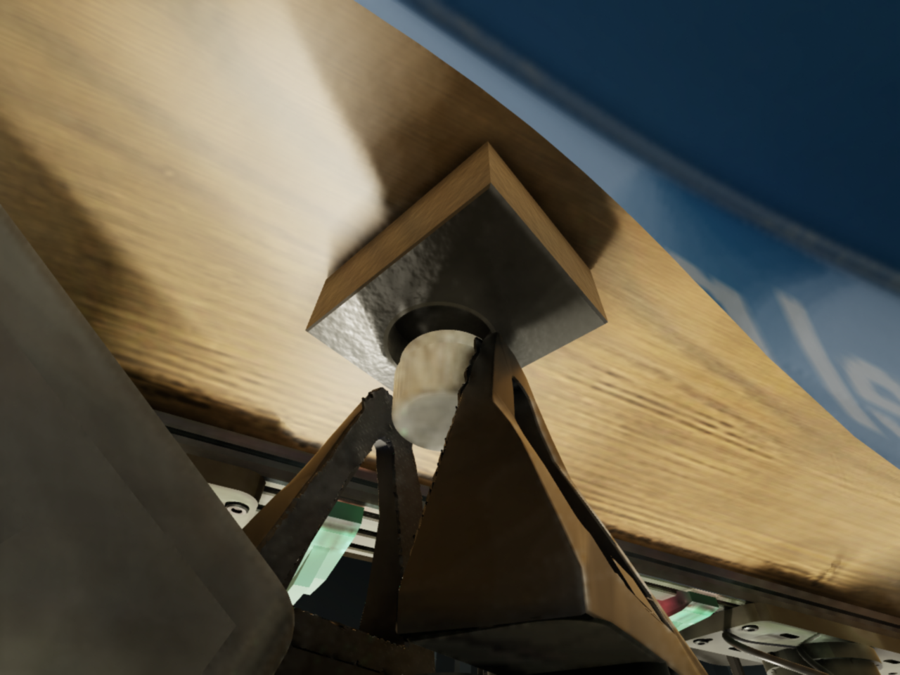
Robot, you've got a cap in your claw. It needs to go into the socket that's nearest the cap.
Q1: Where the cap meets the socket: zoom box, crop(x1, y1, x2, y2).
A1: crop(340, 250, 560, 470)
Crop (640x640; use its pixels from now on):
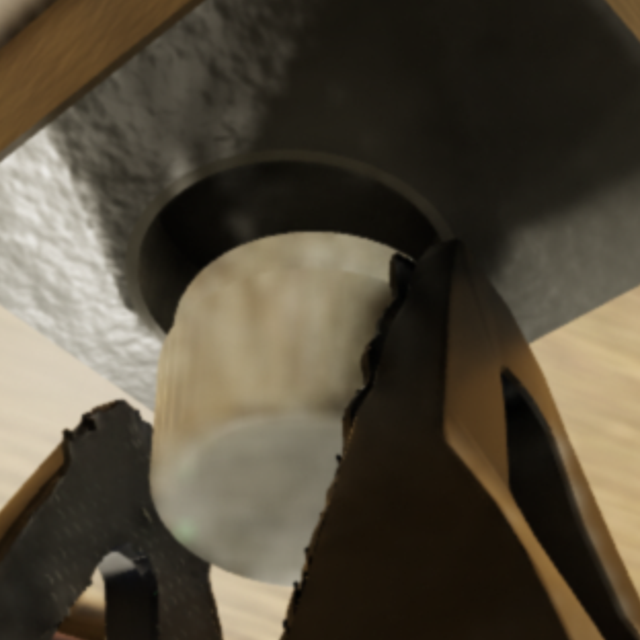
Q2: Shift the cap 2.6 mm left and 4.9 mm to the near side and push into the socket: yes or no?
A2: Yes. It's already straight, so go ahead.
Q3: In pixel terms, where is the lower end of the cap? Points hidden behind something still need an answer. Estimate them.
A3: (316, 334)
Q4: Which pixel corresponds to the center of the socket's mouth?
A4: (293, 282)
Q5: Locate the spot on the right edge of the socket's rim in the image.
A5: (449, 292)
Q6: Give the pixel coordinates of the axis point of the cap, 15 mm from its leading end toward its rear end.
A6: (311, 451)
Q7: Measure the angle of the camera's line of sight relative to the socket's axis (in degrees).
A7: 44.2°
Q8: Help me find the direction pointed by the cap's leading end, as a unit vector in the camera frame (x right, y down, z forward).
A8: [0.03, -0.68, 0.73]
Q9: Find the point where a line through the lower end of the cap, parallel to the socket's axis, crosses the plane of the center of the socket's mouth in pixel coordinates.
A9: (317, 318)
